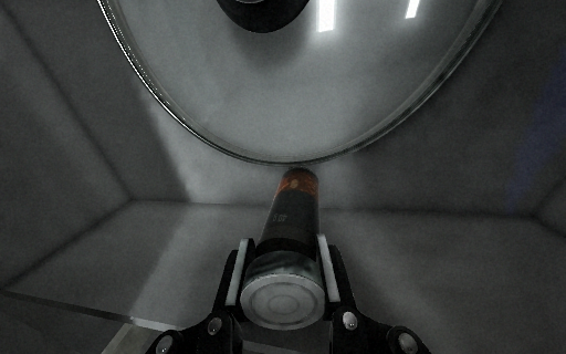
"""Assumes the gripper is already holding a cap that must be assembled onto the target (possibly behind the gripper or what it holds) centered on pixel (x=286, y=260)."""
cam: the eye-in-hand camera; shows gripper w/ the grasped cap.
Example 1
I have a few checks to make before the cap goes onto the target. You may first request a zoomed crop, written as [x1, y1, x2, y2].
[250, 210, 370, 330]
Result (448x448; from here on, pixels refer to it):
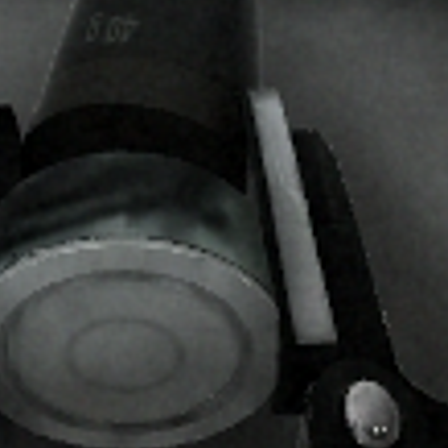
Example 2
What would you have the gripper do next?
Tilt the cap's tail end 9° to the left and 8° away from the viewer, pivoting on its leading end. Move the cap 4.3 mm away from the viewer. Then slide it straight on.
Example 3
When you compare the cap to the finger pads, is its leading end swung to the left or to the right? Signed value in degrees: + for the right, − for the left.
-1
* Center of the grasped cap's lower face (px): [125, 258]
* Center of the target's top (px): [137, 189]
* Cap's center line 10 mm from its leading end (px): [124, 333]
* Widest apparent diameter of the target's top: 248 px
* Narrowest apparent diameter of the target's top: 151 px
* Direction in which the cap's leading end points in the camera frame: [0.01, -0.40, 0.92]
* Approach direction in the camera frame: [0.17, -0.50, 0.85]
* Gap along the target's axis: 13.5 mm
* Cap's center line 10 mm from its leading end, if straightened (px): [111, 337]
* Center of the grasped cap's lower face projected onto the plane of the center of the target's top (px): [139, 172]
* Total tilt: 12°
